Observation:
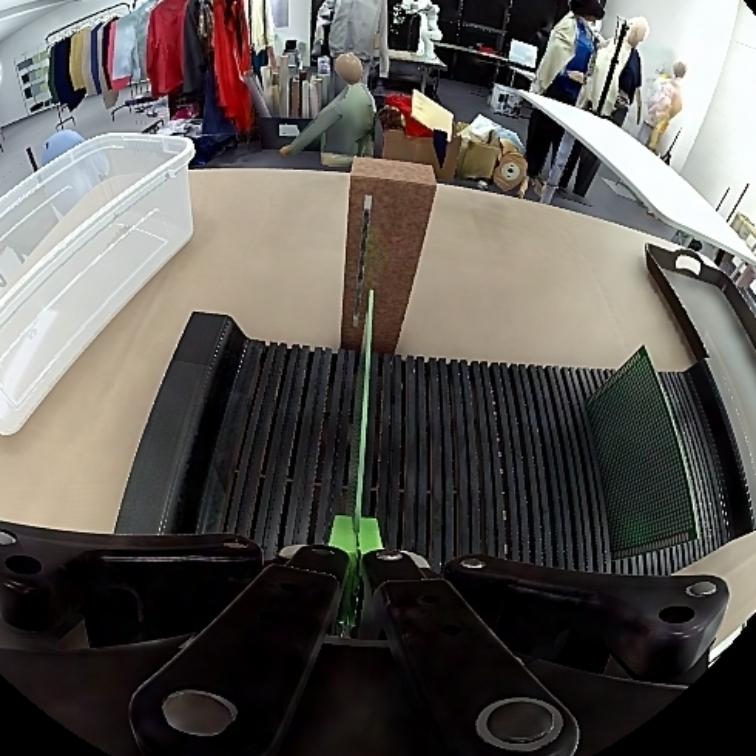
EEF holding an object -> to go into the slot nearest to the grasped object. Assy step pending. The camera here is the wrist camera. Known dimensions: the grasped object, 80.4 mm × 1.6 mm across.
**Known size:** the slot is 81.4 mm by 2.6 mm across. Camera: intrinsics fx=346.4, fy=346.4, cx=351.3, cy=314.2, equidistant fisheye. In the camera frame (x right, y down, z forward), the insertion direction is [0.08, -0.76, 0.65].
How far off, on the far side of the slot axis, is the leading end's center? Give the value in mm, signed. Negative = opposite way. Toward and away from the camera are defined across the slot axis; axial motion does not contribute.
+22.2
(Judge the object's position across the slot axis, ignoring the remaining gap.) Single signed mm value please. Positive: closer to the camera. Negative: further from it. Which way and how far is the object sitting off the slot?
-22.2
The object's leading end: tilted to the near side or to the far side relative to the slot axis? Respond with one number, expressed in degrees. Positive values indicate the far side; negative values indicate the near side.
+3
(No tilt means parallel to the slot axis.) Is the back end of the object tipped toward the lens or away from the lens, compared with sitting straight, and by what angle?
Toward the lens, 3°
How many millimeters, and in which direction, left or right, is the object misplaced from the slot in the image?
4.7 mm, right
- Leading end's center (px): (363, 344)
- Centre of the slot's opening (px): (360, 271)
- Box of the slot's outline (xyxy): [353, 208, 370, 319]
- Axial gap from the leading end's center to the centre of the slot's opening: 33.2 mm
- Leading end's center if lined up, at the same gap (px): (356, 317)
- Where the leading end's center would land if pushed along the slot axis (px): (366, 299)
